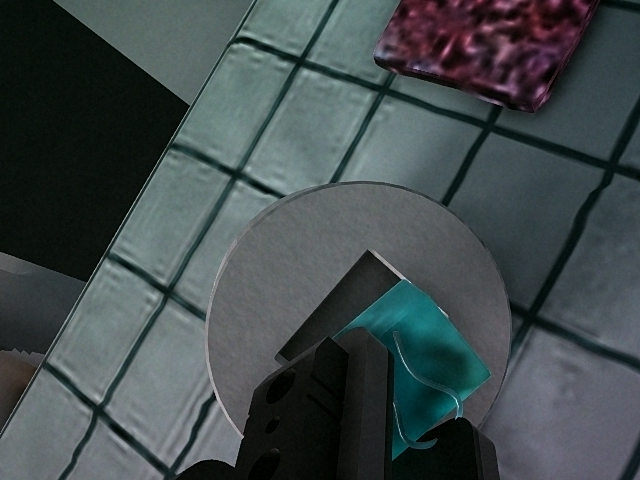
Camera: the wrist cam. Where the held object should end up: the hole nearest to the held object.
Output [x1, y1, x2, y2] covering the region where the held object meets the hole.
[180, 120, 540, 480]
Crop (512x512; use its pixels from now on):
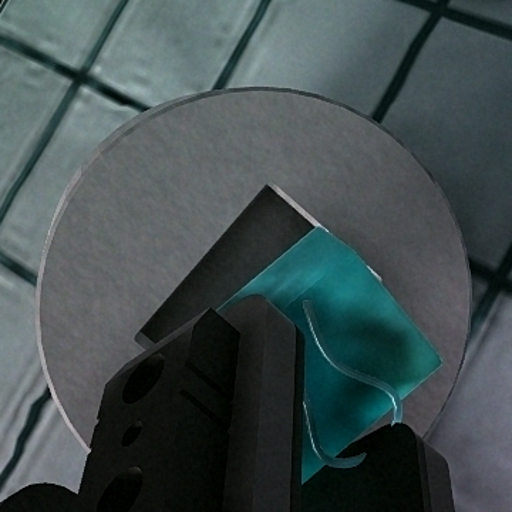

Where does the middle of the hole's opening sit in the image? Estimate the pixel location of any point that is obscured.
(259, 309)

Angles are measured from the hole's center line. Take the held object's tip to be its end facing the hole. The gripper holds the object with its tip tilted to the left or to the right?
The tip is tilted to the left.

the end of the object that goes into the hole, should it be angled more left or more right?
right

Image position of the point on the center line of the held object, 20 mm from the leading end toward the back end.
(327, 388)

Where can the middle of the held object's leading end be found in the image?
(279, 334)

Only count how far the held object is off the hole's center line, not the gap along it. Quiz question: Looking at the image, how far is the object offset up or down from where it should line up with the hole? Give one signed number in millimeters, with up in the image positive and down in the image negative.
-2 mm

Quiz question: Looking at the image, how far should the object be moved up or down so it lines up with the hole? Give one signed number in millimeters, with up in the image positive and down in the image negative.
+2 mm

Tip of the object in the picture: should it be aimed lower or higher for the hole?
lower

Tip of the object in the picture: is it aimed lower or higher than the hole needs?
higher

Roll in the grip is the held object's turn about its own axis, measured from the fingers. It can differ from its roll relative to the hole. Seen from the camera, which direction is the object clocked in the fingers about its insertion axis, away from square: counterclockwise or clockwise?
clockwise

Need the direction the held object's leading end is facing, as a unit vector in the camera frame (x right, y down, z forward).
[-0.23, -0.19, 0.95]

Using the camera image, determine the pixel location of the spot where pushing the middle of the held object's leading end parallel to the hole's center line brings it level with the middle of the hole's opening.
(267, 320)

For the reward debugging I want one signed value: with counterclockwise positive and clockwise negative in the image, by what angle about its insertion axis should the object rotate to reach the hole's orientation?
10°

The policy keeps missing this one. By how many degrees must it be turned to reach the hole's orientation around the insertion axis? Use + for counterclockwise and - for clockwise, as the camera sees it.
10°

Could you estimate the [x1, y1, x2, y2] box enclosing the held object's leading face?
[162, 222, 389, 442]

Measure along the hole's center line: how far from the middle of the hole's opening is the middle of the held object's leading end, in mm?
Hard to tell when looking along the axis: probably 2 to 19 mm. A look from the side would help.
